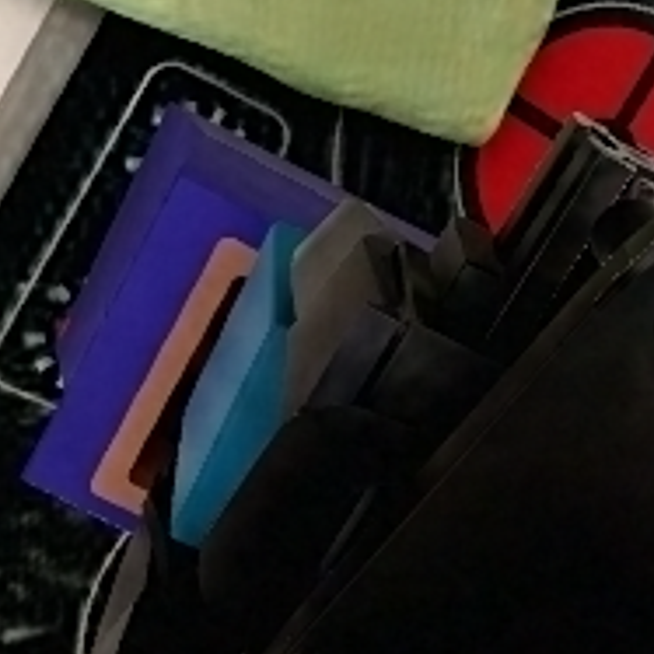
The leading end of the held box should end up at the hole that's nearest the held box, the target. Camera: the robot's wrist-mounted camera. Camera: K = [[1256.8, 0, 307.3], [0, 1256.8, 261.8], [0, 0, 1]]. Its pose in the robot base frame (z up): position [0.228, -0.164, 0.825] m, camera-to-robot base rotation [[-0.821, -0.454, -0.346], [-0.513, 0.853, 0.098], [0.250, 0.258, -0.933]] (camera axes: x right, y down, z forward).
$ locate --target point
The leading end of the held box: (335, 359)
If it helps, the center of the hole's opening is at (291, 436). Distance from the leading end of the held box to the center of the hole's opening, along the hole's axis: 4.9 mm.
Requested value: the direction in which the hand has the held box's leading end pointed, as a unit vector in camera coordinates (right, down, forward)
[-0.03, -0.40, 0.92]

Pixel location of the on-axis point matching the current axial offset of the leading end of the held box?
(289, 451)

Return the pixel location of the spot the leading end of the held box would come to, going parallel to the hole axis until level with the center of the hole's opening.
(336, 347)

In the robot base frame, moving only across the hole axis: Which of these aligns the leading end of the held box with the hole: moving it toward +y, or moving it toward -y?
+y

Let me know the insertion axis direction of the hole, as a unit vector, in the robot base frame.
[-0.25, -0.15, -0.96]

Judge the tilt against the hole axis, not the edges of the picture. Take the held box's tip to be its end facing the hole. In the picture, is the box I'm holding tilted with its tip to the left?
Yes

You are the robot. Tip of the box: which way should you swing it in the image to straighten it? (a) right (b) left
a

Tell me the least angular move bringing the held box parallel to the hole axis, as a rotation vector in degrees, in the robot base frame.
[5, 8, -2]

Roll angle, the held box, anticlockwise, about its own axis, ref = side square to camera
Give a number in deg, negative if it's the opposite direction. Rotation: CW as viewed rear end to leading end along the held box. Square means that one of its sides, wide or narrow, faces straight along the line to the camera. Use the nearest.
-30

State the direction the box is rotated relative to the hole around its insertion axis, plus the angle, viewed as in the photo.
counterclockwise, 4°

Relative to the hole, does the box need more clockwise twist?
Yes.

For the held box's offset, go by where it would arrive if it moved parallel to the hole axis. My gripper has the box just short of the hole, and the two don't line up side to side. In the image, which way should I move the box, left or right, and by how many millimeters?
Left, 4.7 mm

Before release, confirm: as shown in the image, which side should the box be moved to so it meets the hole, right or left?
Left

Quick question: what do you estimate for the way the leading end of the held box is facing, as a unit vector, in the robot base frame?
[-0.11, -0.24, -0.97]

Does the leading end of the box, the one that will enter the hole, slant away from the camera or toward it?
toward

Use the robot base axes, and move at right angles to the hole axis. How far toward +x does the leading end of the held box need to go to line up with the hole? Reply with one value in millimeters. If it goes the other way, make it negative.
-2.0

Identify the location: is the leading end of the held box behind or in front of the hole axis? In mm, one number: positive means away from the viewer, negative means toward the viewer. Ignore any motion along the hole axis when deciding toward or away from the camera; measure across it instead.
-13.3
